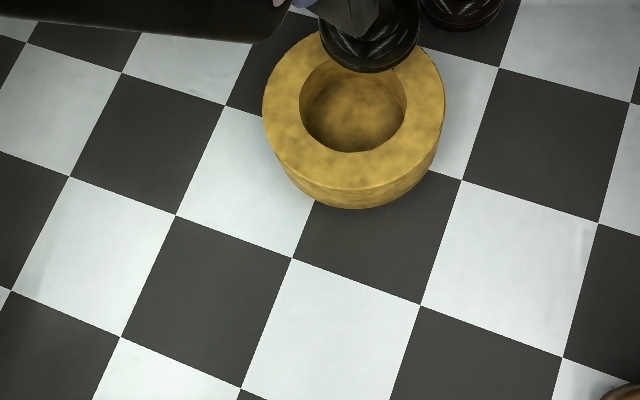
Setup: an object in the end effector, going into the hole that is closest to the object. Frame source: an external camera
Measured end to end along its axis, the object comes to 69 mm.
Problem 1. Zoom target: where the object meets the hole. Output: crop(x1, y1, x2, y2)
crop(240, 0, 530, 290)
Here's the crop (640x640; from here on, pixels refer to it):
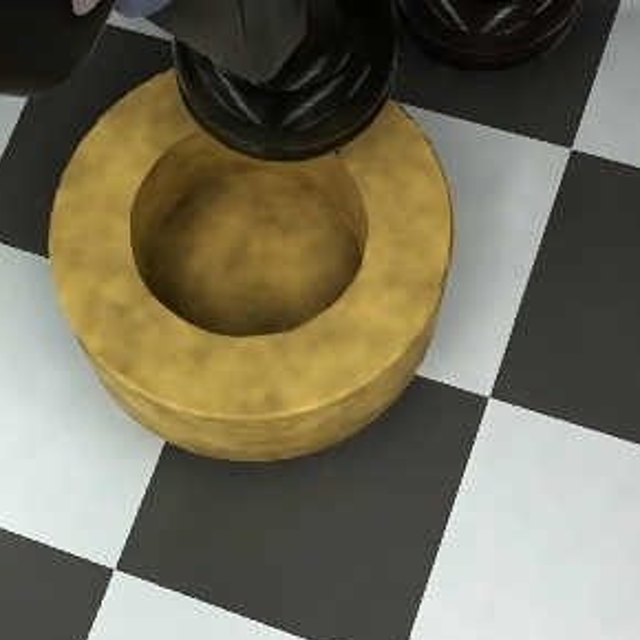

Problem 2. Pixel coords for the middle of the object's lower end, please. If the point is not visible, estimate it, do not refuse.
[284, 63]

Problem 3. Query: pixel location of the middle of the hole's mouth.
[247, 225]

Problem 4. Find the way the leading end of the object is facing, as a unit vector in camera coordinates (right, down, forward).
[0.09, 0.21, 0.97]

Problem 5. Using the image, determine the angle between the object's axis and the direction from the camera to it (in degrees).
29°

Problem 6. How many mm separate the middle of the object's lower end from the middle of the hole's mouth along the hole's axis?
2.1 mm

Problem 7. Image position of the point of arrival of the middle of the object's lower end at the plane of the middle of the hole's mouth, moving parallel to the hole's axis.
[285, 73]

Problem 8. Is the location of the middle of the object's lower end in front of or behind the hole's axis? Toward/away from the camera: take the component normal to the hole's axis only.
Behind

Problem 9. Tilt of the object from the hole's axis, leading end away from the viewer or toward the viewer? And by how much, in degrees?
Away, 5°

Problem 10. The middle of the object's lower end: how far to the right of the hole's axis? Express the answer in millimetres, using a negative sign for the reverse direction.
6.5

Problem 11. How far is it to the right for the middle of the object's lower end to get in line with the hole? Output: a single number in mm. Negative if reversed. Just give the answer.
-6.5
